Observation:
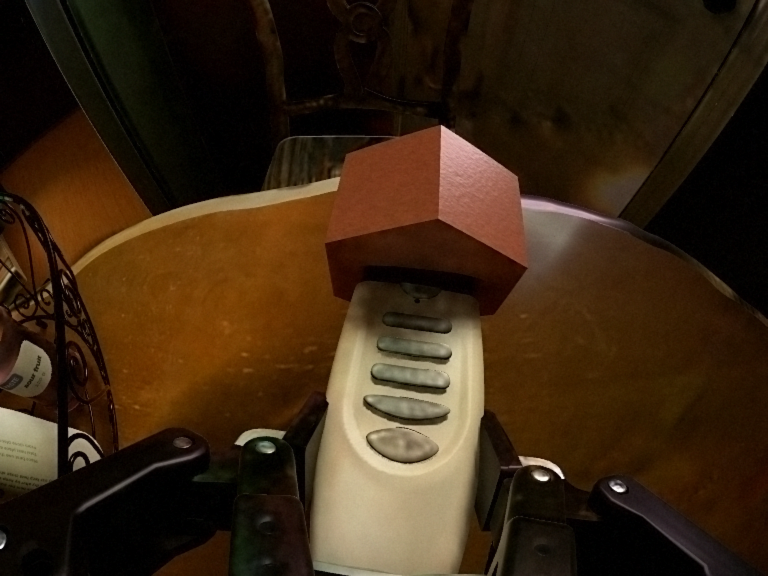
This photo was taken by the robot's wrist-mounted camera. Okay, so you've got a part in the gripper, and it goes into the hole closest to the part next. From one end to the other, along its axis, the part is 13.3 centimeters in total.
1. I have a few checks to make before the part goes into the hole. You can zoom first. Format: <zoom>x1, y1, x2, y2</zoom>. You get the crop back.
<zoom>120, 110, 580, 570</zoom>
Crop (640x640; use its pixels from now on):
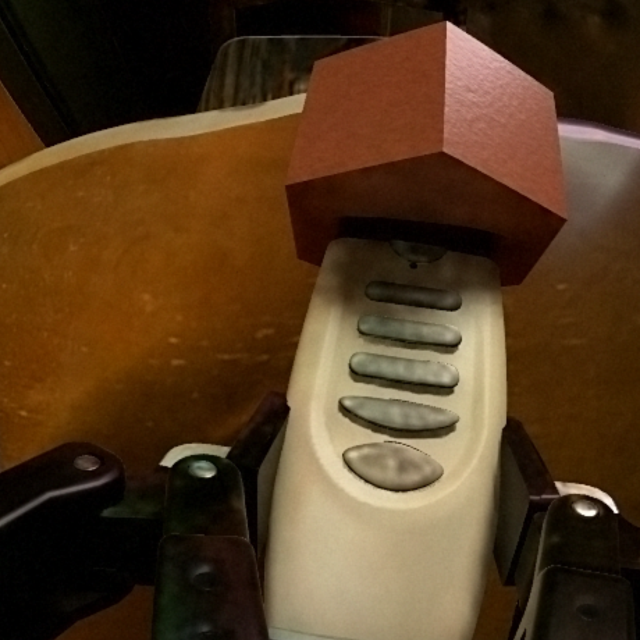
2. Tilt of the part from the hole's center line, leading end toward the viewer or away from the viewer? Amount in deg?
Away, 15°
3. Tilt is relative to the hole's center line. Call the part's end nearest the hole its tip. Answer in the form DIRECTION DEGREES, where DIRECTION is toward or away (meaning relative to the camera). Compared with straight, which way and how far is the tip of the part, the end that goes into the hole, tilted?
away 15
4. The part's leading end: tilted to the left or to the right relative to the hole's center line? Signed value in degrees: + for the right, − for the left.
1
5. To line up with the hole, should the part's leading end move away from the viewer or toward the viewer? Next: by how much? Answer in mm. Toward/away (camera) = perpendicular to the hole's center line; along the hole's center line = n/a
Toward, 1.8 mm
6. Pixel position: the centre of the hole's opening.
(419, 242)
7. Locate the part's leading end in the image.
(411, 265)
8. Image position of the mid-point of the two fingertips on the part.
(390, 437)
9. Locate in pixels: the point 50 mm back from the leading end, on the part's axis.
(393, 429)
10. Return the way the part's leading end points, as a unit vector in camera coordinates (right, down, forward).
[0.13, -0.74, 0.66]
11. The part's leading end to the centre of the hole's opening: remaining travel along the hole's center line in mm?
6.6 mm
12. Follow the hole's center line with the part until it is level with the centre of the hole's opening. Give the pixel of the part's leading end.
(413, 245)
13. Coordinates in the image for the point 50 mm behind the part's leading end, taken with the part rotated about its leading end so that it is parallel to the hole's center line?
(395, 442)
